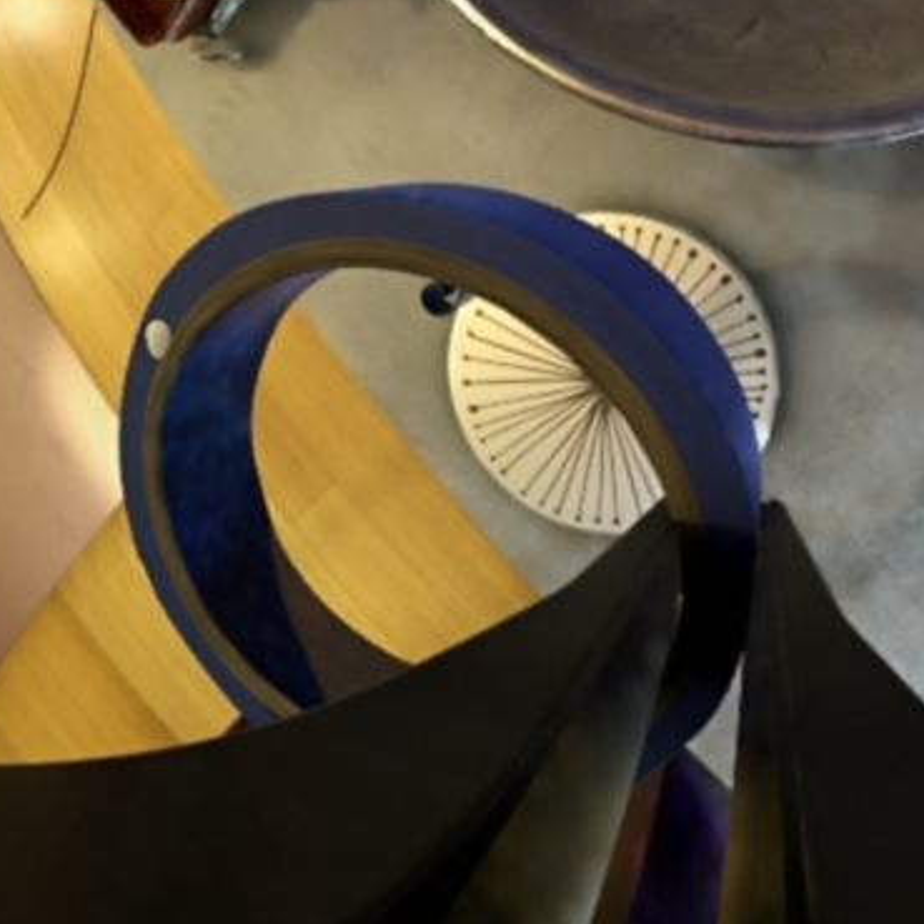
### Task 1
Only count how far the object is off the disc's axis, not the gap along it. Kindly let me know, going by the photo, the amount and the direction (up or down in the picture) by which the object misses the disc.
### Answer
Up, 13.5 mm
